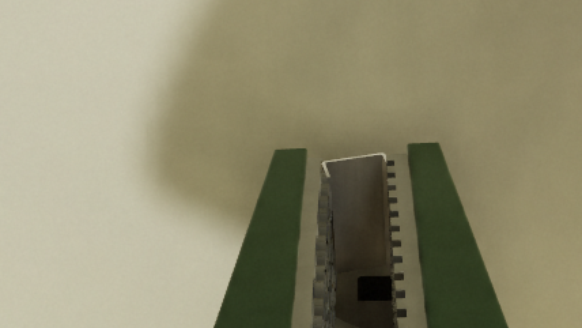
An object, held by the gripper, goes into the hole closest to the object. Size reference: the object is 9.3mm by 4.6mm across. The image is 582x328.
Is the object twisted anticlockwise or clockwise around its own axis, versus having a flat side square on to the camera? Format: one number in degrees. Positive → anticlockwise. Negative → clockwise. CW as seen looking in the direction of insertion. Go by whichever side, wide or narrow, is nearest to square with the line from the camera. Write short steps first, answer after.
Across its leading end, its midline runs from (331, 281) to (392, 271)
Square to the camera, that would run from (331, 278) to (393, 275)
So it's rolled about 10° anticlockwise
Answer: 10
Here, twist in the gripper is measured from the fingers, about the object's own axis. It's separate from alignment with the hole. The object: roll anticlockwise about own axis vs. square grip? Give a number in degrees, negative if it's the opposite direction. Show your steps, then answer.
Across its leading end, its midline runs from (331, 281) to (392, 271)
Square in the fingers, that would run from (331, 278) to (393, 275)
So it's rolled about 11° anticlockwise
Answer: 11
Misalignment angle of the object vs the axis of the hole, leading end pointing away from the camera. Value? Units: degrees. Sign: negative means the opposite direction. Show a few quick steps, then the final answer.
Leading end at (362, 276)
10 mm back along its center line: (359, 220)
If it were straight, that would be at (361, 219)
The difference has a component of 1.7 px nearer to the camera
At about 3.41 px/mm, that's 1.7 / 3.41 = 0.5 mm
Its rear end leans asin(0.5 / 10) = 3° that way, so its leading end points further from the camera
Answer: 3
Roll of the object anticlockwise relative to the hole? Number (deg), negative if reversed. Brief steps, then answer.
Across its leading end, its midline runs from (331, 281) to (392, 271)
Matched to the hole, that would run from (331, 278) to (393, 275)
So it's rolled about 12° anticlockwise
Answer: 12
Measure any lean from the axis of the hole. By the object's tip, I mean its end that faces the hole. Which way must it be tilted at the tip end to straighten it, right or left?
left
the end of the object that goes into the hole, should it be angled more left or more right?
left
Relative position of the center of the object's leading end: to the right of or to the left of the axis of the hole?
Left
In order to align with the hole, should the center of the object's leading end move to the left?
No
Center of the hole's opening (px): (395, 287)
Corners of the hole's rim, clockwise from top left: (357, 276), (432, 275), (435, 299), (357, 301)
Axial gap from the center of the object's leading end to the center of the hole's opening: 1.7 mm
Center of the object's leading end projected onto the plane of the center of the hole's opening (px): (362, 286)
